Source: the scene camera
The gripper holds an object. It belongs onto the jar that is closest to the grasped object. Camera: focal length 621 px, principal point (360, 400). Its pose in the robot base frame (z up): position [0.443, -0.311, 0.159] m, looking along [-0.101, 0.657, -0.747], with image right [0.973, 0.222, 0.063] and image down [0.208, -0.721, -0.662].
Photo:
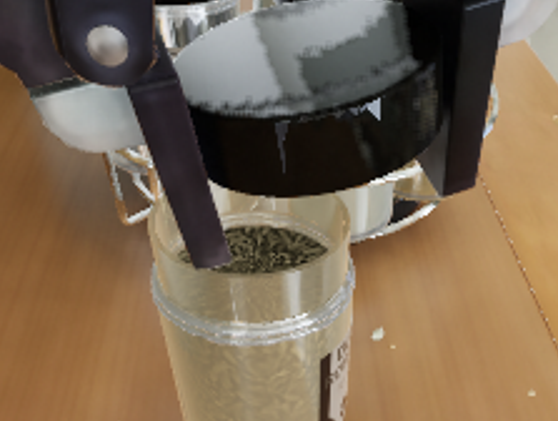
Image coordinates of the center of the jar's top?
(250, 217)
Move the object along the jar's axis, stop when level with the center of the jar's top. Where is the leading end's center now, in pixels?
(314, 221)
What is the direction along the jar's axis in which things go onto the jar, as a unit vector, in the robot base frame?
[0.00, 0.00, -1.00]
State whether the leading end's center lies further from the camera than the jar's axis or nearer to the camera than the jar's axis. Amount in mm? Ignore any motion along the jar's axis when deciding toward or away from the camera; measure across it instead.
nearer, 2 mm
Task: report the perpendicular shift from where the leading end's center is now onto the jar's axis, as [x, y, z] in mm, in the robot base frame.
[-12.4, -2.5, 0.0]
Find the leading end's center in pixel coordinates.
(315, 125)
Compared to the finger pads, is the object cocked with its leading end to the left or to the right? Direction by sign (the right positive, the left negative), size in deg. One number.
2
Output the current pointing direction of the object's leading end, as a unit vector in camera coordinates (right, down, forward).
[0.12, 0.63, 0.77]
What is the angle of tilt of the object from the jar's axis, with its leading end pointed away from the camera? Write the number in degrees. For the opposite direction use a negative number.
1
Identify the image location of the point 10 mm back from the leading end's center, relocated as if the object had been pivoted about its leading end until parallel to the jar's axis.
(316, 64)
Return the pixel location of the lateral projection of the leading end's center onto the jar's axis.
(243, 119)
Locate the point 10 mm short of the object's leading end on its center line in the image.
(304, 65)
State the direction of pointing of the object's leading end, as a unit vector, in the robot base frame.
[0.17, 0.08, -0.98]
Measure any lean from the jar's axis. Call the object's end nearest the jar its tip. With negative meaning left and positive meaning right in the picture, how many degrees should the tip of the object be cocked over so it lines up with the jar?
-11°
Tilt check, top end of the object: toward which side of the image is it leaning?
Left
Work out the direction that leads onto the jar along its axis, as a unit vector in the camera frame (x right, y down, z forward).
[-0.06, 0.66, 0.75]
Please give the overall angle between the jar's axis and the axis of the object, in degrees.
11°
